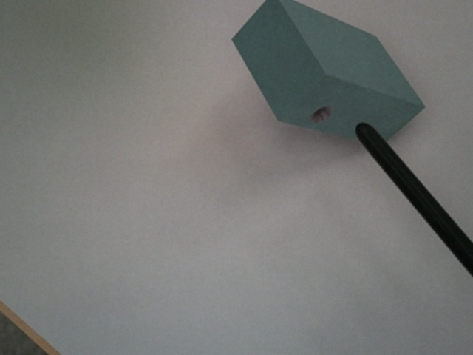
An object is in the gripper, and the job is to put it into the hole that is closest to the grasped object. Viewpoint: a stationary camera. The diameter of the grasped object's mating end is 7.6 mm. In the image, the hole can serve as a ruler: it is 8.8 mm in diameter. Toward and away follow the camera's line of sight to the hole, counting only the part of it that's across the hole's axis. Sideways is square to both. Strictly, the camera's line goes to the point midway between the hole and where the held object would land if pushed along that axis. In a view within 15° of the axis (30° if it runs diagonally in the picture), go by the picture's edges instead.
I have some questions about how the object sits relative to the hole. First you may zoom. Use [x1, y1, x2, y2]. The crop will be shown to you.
[280, 60, 420, 200]
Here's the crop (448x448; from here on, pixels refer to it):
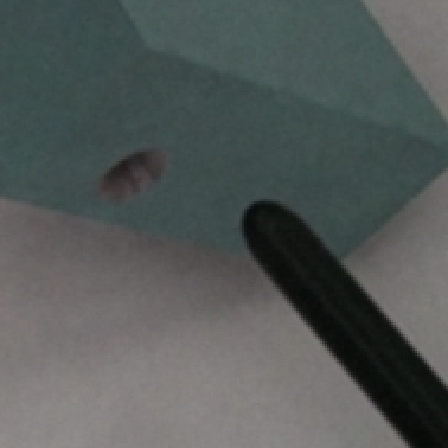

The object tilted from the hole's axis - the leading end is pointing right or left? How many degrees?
7° left

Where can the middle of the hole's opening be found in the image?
[132, 175]

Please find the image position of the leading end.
[250, 207]

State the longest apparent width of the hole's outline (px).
75

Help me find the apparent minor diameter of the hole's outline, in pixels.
36

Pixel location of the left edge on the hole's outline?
[101, 195]

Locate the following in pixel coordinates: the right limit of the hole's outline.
[165, 155]

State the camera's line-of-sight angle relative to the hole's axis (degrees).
61

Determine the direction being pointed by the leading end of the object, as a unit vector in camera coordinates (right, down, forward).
[-0.49, -0.71, 0.51]

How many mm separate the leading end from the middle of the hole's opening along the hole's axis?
11.3 mm

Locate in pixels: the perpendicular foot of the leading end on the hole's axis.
[177, 248]

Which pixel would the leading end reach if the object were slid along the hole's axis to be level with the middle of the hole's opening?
[204, 135]

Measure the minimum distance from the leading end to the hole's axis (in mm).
9.6
